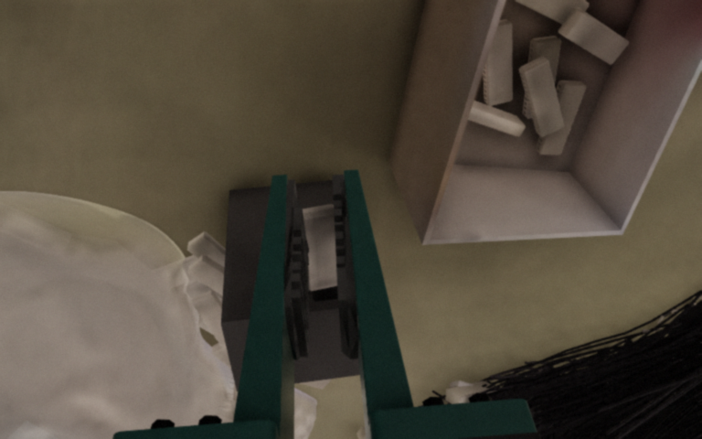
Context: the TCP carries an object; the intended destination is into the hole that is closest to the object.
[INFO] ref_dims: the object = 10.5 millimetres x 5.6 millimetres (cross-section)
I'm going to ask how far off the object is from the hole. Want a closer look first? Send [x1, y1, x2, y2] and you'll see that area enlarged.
[270, 190, 410, 330]
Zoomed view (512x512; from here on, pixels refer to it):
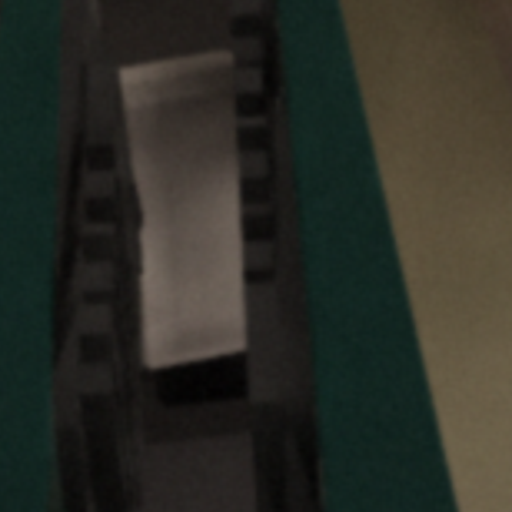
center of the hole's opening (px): (217, 375)
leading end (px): (194, 342)
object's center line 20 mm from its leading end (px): (184, 184)
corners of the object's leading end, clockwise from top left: (132, 331), (242, 309), (256, 352), (144, 376)
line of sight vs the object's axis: 42°
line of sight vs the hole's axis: 46°
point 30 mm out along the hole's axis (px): (201, 111)
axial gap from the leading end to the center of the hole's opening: 1.3 mm
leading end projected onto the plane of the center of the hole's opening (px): (195, 352)

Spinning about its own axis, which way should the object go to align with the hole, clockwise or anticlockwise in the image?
It should go clockwise.

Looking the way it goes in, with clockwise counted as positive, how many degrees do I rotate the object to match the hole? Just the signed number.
+7

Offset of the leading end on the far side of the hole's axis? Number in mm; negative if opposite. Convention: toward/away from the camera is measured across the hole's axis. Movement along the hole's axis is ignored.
3.2

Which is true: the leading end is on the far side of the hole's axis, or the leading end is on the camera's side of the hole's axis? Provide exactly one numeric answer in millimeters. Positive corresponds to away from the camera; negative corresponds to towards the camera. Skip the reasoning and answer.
3.2

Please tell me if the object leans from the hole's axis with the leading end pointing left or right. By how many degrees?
0°

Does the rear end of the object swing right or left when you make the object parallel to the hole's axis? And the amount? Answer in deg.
0°

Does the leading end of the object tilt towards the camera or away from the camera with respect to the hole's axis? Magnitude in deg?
5° away

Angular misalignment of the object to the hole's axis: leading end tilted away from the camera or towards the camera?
away

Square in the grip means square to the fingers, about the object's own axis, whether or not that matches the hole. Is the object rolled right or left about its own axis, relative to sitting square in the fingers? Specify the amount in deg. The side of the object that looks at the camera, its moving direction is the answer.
11° right

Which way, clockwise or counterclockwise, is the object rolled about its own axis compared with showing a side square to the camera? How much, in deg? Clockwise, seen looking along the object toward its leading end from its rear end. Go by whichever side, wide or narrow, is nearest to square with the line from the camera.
10° counterclockwise
